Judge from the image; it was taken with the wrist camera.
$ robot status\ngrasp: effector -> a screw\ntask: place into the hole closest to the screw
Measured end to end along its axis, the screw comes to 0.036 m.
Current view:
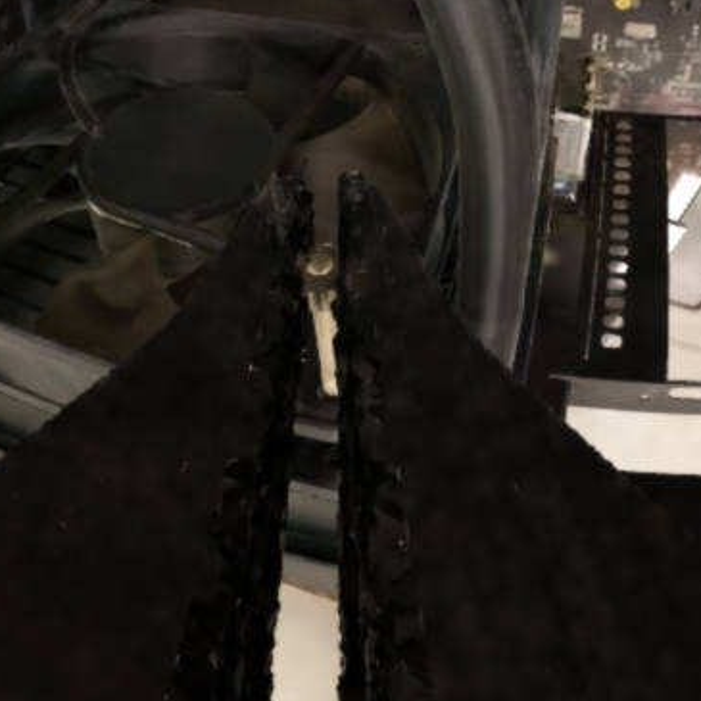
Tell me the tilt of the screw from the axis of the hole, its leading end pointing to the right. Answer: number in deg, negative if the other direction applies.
1
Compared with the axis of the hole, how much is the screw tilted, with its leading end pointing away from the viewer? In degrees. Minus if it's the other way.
11
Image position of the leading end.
(334, 386)
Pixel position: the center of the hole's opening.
(332, 391)
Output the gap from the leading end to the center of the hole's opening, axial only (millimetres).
2 mm
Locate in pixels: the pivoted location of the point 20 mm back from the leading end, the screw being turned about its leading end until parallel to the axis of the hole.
(328, 304)
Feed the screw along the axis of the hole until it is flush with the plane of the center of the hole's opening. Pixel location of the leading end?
(335, 394)
